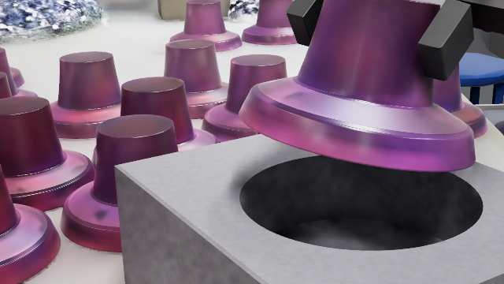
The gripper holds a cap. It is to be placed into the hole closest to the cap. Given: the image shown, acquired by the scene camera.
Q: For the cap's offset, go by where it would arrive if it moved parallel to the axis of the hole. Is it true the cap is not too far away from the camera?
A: No
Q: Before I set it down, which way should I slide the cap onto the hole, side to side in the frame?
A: Right
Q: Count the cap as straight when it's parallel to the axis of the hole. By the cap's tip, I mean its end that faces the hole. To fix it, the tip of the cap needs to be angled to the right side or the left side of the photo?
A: It needs to be angled to the right side.
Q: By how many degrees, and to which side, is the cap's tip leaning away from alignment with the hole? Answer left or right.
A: 10 degrees, left
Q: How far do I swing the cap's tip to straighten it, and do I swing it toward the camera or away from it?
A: 6°, away from the camera
